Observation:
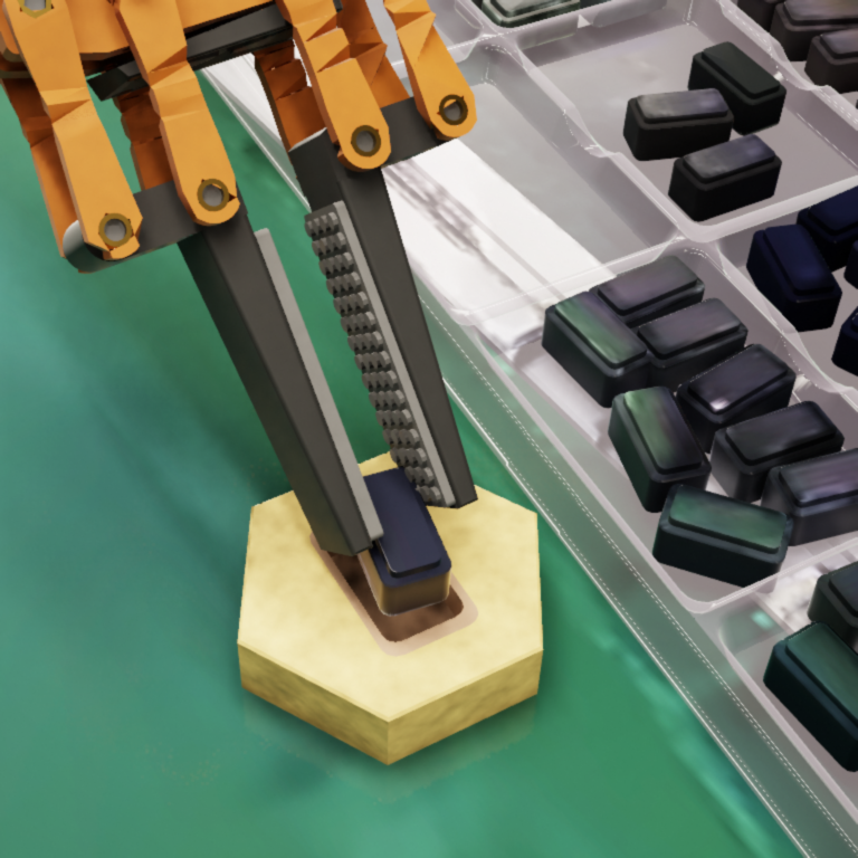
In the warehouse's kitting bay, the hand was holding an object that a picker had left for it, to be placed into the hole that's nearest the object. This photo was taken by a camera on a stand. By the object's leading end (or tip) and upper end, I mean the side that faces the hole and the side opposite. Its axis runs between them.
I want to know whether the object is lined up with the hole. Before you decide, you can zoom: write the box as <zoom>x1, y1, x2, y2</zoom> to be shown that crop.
<zoom>280, 450, 540, 710</zoom>
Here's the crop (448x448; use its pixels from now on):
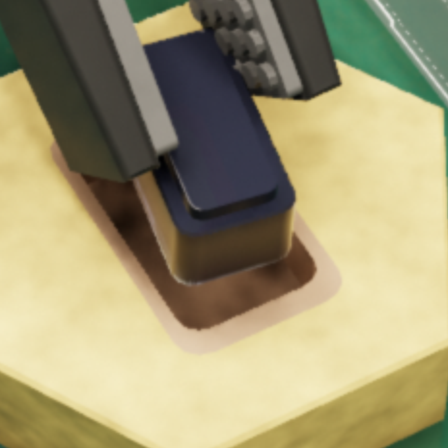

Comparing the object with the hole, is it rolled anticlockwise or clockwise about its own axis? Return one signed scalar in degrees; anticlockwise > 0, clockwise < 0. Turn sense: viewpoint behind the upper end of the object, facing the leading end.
-9

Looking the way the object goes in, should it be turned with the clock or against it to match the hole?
Against it

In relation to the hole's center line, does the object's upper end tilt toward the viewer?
yes

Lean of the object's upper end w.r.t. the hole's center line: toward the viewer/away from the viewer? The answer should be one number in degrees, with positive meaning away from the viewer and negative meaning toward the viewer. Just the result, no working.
-4

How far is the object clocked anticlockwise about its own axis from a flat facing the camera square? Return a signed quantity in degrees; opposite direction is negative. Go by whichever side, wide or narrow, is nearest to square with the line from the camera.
23

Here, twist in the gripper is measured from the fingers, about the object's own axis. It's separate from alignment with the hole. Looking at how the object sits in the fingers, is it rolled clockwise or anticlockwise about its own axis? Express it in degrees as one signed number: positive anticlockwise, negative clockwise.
-9

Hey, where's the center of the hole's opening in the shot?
x=193, y=213

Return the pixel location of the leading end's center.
x=197, y=182

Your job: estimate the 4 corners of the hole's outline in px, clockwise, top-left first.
x=66, y=152, x=198, y=97, x=325, y=276, x=188, y=337

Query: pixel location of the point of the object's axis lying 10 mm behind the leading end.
x=200, y=134

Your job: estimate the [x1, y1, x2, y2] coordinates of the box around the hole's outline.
[66, 97, 325, 337]

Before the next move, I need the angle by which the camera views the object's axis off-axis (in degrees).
34

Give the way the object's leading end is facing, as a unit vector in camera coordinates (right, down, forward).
[-0.05, 0.62, 0.79]

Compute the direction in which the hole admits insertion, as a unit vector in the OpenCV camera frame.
[-0.03, 0.67, 0.74]

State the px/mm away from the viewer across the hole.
6.7

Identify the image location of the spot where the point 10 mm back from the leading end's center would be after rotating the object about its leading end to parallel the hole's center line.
x=198, y=128

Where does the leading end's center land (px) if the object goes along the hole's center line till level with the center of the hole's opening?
x=196, y=213
